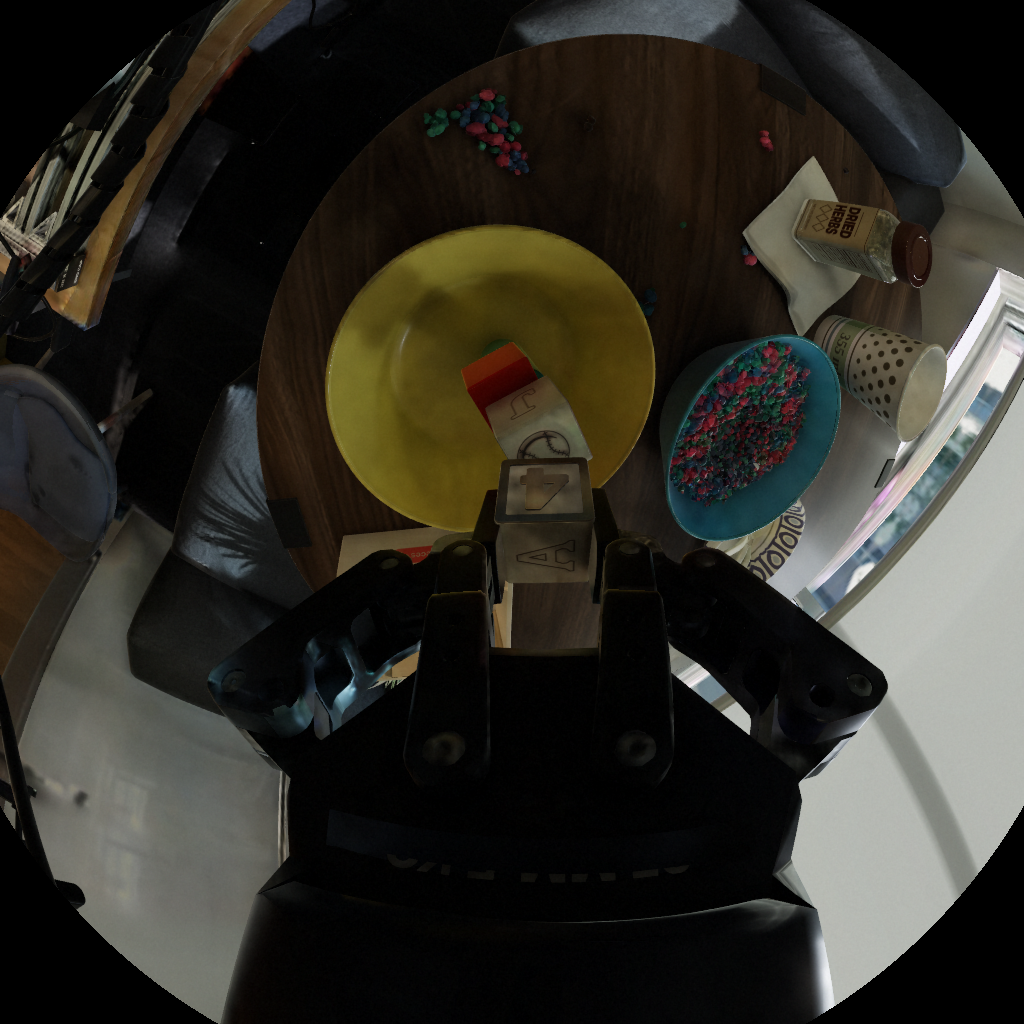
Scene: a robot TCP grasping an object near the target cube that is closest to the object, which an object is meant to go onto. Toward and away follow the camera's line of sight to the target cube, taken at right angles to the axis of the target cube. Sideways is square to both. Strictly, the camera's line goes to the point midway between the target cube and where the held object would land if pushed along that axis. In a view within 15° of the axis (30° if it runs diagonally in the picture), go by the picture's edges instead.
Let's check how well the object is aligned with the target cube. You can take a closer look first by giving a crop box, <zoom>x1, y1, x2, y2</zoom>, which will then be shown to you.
<zoom>400, 300, 660, 560</zoom>
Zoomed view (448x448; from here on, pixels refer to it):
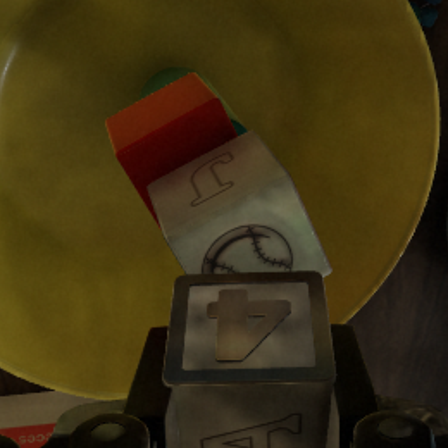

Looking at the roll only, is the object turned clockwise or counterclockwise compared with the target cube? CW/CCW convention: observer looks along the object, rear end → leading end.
clockwise

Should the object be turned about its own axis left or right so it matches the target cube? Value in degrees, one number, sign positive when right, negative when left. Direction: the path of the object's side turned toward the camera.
-21

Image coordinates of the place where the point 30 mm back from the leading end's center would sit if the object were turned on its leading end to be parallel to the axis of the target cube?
(293, 423)

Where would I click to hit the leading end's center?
(251, 328)

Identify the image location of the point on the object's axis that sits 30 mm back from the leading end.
(252, 437)

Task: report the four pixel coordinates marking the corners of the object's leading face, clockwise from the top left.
(174, 273), (322, 268), (318, 377), (189, 381)

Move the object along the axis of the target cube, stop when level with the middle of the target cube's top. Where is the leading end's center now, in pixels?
(234, 290)

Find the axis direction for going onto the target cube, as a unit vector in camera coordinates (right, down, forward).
[-0.19, -0.61, 0.77]

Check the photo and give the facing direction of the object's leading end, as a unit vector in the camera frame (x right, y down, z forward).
[0.06, -0.69, 0.72]

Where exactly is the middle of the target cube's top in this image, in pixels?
(253, 257)

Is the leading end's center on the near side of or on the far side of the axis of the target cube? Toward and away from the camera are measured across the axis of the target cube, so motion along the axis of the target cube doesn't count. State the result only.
far side

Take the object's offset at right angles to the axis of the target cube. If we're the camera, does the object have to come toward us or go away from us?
toward us

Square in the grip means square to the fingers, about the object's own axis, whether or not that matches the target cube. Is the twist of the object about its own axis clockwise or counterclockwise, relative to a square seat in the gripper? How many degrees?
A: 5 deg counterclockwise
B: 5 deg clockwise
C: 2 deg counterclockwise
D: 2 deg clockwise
C
